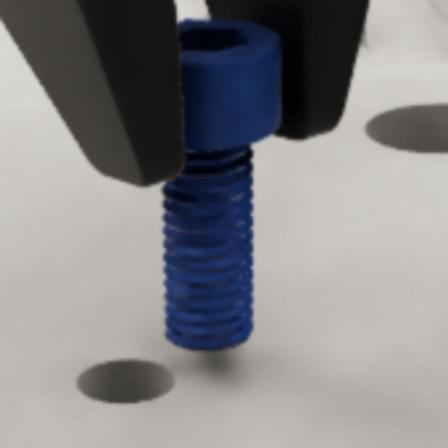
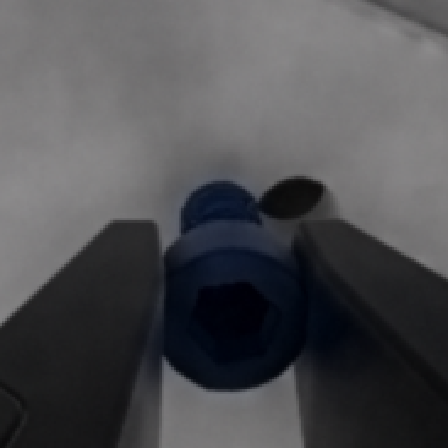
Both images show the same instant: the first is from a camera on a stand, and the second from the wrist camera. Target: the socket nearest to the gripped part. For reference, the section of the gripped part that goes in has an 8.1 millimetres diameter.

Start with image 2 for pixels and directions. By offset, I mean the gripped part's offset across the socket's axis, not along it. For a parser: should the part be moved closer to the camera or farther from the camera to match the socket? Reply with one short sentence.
It should be moved farther from the camera.
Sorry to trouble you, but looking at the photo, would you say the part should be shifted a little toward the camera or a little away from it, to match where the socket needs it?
away
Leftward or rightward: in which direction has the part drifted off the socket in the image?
Leftward
